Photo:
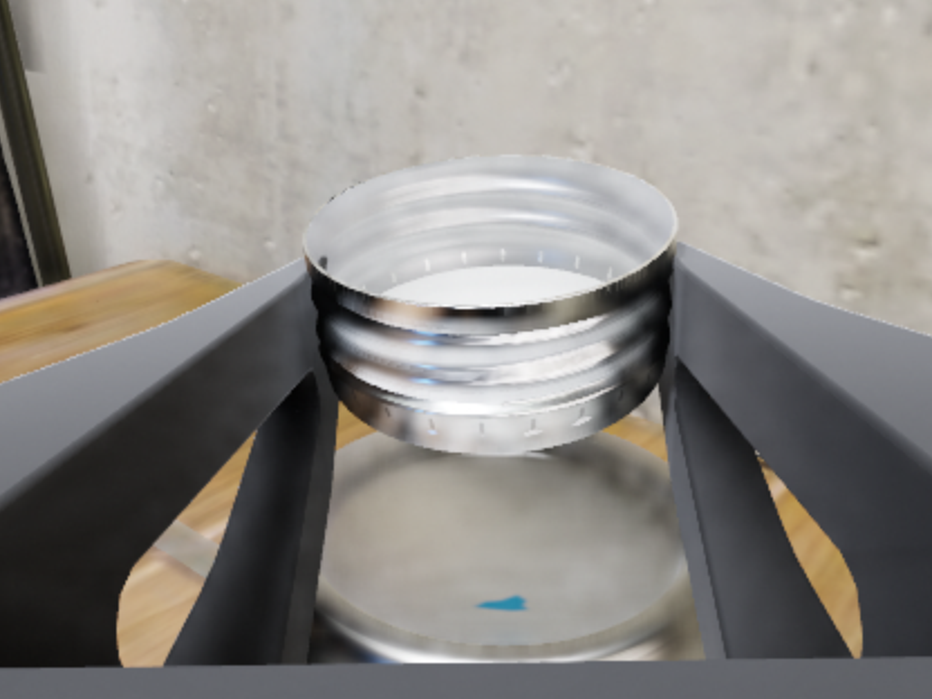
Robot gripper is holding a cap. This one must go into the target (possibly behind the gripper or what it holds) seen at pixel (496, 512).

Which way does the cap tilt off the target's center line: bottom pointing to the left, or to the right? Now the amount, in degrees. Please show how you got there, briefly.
Bottom at x=495, y=358
10 mm back along its center line: x=491, y=278
If it were straight, that would be at x=496, y=273
The difference has a component of 5.3 px to the left
At about 9.29 px/mm, that's 5.3 / 9.29 = 0.6 mm
Its rear end leans asin(0.6 / 10) = 3° that way, so its bottom points to the right
So: 3° right

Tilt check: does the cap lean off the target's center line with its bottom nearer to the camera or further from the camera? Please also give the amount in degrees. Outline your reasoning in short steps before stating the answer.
If it were straight, the cap would be seen about 66° from end-on
It's seen about 59° from end-on
Its rear end leans 66 - 59 = 7° nearer to the camera, so its bottom points further from the camera
So: 7° further
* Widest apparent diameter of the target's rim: 382 px
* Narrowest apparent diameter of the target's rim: 217 px
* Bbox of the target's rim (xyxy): [306, 423, 688, 639]
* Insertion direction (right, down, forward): [0.00, 0.94, 0.34]
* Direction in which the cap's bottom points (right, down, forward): [0.07, 0.89, 0.45]
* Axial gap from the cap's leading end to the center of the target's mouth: 19.8 mm
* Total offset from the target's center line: 0.5 mm
